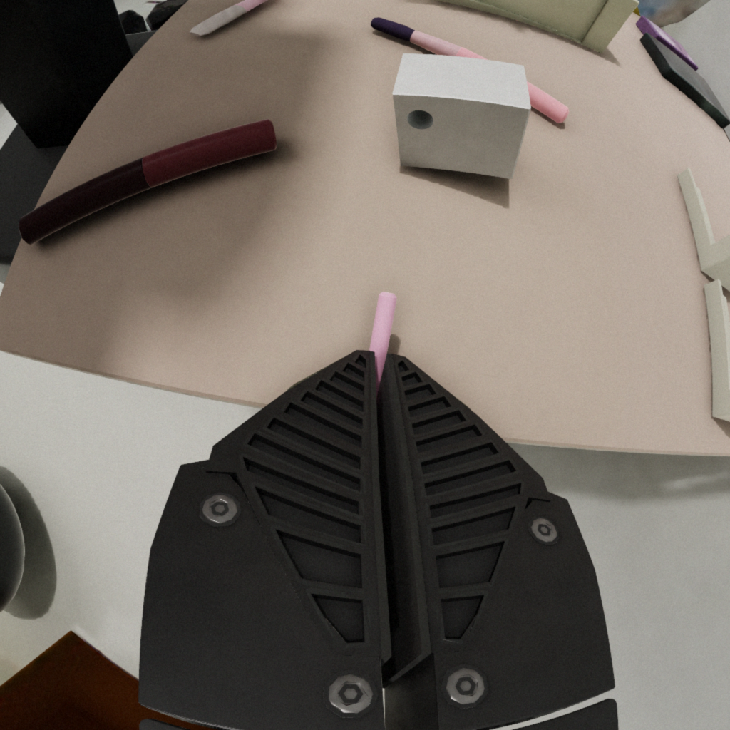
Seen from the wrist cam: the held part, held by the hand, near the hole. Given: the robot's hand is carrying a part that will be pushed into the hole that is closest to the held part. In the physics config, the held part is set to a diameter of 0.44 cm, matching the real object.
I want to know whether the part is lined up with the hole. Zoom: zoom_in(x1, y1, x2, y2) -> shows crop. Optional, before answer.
zoom_in(170, 80, 580, 490)
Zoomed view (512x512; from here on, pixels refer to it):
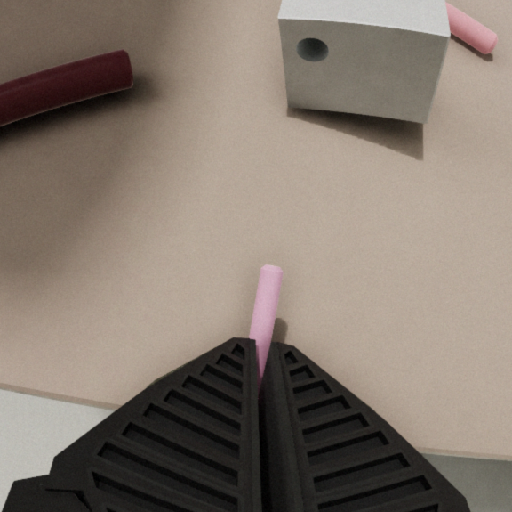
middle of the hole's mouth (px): (312, 50)
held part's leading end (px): (272, 266)
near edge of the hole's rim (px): (314, 38)
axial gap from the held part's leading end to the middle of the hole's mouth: 62.4 mm
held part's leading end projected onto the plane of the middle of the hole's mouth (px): (310, 51)
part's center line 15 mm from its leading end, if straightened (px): (259, 341)
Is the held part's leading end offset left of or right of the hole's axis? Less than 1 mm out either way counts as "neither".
neither
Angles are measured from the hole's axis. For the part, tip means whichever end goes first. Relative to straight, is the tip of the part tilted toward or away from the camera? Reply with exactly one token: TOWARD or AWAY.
TOWARD
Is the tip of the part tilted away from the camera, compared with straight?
No
